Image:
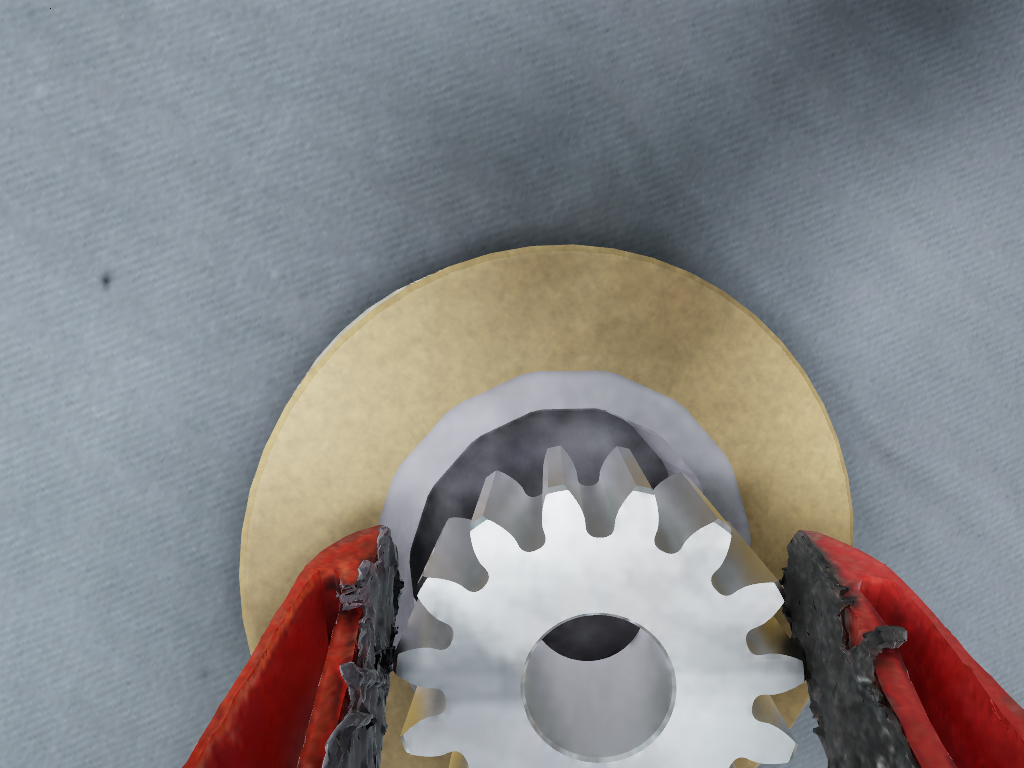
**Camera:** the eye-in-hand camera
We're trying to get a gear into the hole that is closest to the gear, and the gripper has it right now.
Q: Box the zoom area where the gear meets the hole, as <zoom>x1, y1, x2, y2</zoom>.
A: <zoom>320, 218, 870, 768</zoom>
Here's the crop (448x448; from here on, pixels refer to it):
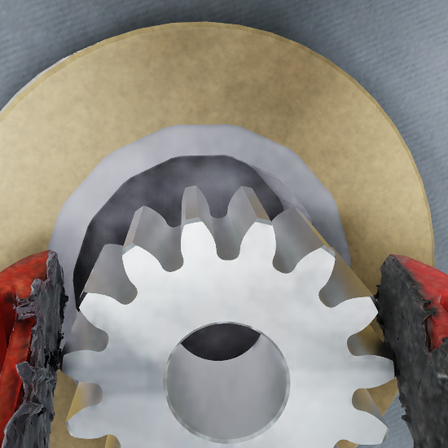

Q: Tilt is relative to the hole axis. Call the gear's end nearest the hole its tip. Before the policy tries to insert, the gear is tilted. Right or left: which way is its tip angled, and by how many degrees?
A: Right, 13.0 degrees

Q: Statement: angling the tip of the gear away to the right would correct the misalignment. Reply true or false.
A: false

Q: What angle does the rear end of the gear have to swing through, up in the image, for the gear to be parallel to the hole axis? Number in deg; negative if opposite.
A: 0.4

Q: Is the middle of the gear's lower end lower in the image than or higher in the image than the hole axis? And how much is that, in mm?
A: Lower, 4 mm

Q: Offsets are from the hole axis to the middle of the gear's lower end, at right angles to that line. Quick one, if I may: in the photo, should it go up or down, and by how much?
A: Up, 4 mm
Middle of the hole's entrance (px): [202, 281]
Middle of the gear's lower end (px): [217, 314]
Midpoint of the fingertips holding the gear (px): [220, 292]
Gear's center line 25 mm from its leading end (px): [226, 381]
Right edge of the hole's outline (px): [323, 275]
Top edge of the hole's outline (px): [202, 153]
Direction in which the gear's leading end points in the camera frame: [0.04, -0.09, 1.00]
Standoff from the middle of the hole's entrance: 6 mm
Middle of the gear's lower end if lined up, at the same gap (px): [210, 291]
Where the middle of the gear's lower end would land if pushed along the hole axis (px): [208, 303]
